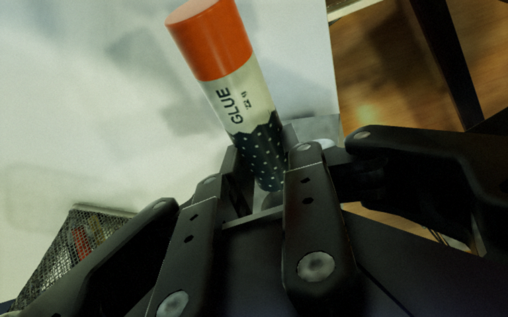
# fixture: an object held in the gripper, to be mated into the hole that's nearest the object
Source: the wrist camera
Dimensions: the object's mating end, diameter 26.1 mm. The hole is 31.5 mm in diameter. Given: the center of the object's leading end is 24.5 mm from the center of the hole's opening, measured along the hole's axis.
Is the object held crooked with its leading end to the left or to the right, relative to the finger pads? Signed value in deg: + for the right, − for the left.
1

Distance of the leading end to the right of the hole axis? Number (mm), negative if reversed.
4.3

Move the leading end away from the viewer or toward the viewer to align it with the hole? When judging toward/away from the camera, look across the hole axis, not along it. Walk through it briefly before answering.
Leading end at (276, 174), hole at (284, 205)
Gap along the axis ≈ 24.5 mm
Pushed straight in, it lands at (288, 197)
Its miss has a component of 5.9 px away from the viewer
Scale that way ≈ 1.3 px/mm
Offset = 5.9 / 1.3 = 4.5 mm
=> toward
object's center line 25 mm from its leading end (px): (261, 144)
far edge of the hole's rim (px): (276, 188)
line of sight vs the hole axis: 36°
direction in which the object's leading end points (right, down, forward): [0.36, 0.65, 0.66]
